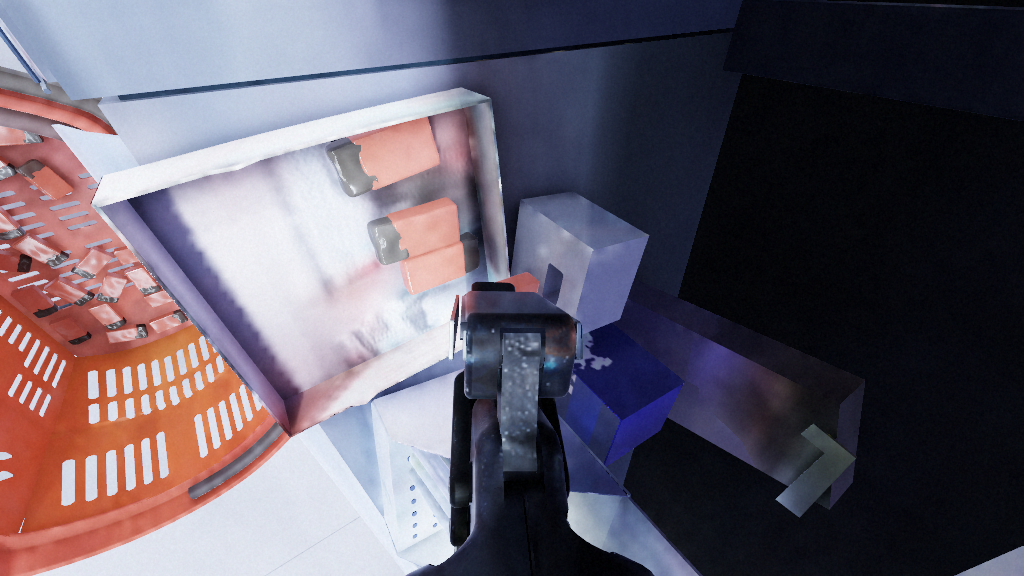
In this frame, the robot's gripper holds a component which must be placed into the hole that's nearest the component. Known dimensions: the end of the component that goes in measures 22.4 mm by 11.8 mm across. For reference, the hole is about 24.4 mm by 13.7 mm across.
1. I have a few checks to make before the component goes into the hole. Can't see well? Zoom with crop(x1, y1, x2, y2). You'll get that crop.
crop(490, 220, 590, 320)
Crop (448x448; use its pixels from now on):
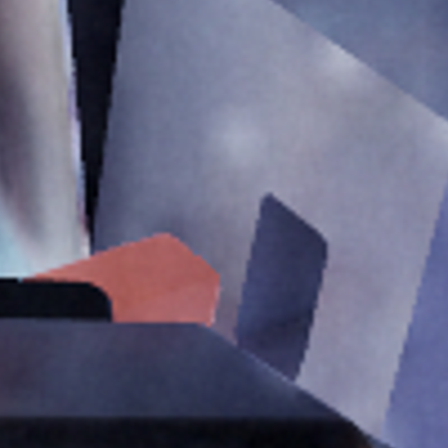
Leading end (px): (185, 321)
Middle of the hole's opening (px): (279, 294)
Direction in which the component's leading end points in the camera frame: [0.79, -0.27, 0.54]
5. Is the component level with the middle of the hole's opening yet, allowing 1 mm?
No
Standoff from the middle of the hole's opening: 0.012 m
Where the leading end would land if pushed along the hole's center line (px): (262, 298)
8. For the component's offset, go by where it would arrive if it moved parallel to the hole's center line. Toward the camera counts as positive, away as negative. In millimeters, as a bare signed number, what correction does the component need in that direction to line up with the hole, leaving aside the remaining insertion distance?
4
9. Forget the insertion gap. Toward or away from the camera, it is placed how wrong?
Too far away from the camera
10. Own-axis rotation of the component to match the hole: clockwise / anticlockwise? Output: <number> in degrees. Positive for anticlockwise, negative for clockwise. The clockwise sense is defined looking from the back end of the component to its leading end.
0
